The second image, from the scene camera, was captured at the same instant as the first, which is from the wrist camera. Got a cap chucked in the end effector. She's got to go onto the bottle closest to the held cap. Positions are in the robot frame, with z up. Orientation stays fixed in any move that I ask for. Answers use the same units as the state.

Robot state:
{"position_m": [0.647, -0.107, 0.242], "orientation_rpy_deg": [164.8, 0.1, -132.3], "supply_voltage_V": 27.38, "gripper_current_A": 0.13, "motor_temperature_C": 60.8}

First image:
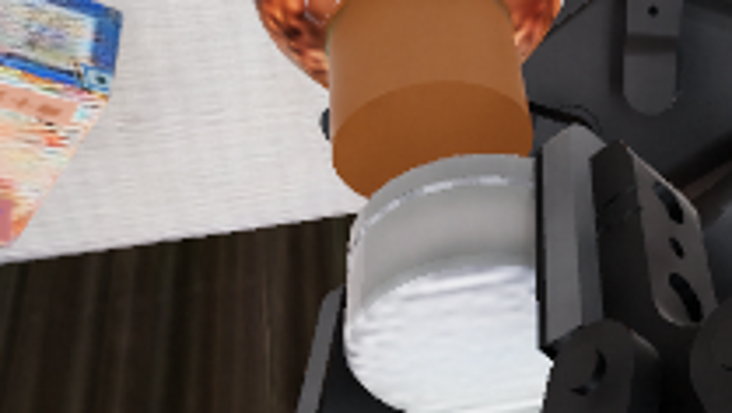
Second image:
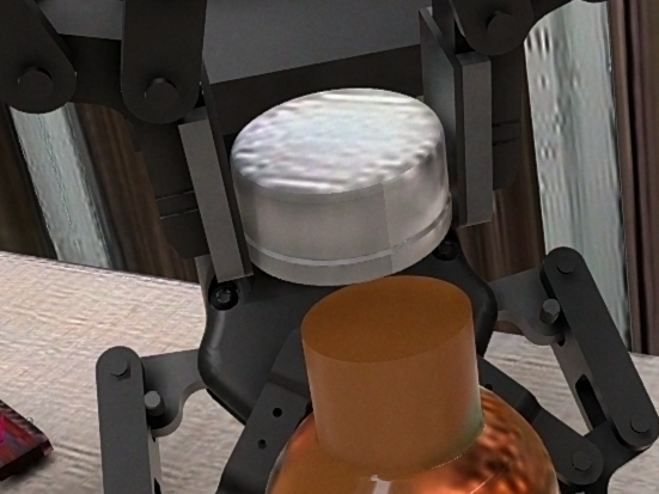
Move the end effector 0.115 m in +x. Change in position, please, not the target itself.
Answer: [0.115, 0.000, 0.000]
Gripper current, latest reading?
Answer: 0.13 A
